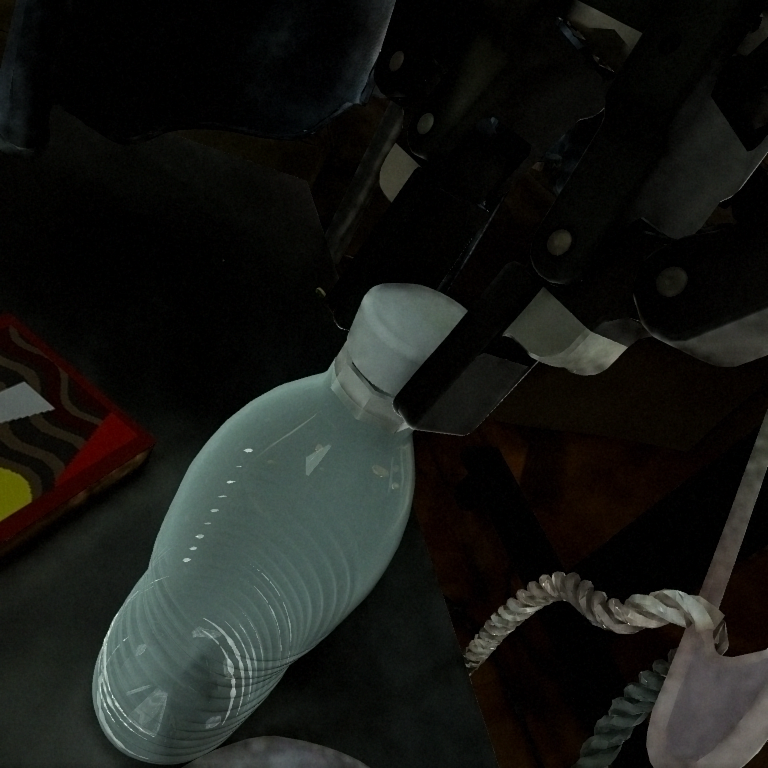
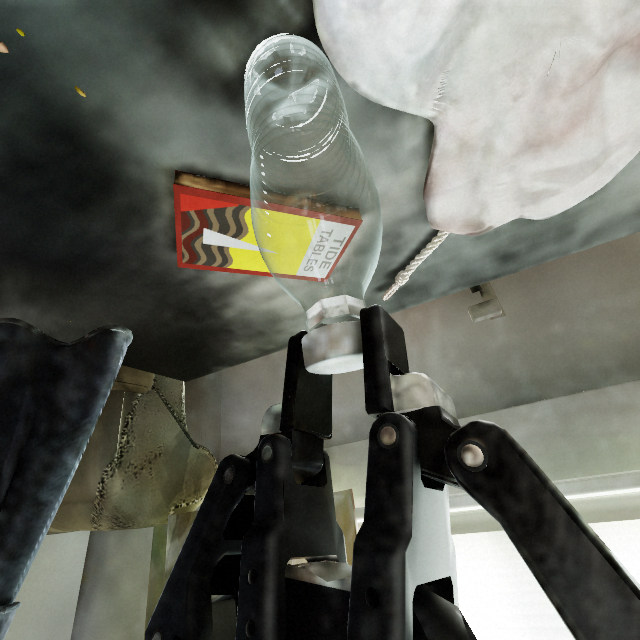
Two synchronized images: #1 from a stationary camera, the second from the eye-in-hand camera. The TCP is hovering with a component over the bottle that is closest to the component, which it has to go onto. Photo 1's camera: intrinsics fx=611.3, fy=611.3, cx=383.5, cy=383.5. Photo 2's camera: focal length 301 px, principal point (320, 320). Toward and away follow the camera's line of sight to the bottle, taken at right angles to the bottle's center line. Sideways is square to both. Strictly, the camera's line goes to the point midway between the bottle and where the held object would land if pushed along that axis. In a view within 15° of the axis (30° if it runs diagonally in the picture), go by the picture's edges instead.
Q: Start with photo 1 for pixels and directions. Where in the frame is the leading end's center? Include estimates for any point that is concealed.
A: (408, 360)
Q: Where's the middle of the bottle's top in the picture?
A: (393, 367)
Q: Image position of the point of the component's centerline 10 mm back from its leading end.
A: (425, 326)
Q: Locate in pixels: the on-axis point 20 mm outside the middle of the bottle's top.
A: (438, 302)
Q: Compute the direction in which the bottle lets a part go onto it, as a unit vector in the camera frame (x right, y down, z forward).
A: [-0.46, 0.67, 0.58]
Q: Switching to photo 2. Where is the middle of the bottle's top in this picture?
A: (338, 329)
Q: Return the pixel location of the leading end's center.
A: (339, 335)
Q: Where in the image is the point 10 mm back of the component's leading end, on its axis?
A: (344, 360)
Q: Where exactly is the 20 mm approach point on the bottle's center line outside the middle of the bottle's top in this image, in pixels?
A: (348, 378)
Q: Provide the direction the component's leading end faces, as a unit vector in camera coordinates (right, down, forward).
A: [-0.15, -0.92, 0.36]
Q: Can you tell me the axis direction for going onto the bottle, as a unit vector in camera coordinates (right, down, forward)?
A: [-0.14, -0.87, 0.47]
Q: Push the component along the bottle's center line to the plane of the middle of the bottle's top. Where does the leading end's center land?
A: (337, 327)
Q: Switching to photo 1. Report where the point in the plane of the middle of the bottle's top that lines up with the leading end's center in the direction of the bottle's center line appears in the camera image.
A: (400, 370)
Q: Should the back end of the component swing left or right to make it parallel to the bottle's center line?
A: Right
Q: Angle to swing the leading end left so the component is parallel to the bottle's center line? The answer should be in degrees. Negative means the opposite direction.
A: 7
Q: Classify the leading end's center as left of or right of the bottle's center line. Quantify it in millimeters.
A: Right, 1.8 mm
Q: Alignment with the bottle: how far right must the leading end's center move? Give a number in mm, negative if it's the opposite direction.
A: -1.8
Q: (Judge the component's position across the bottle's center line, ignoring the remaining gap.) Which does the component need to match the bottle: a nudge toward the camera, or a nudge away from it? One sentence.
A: It needs a nudge toward the camera.
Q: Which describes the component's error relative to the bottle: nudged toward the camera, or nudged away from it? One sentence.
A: It's nudged away from the camera.
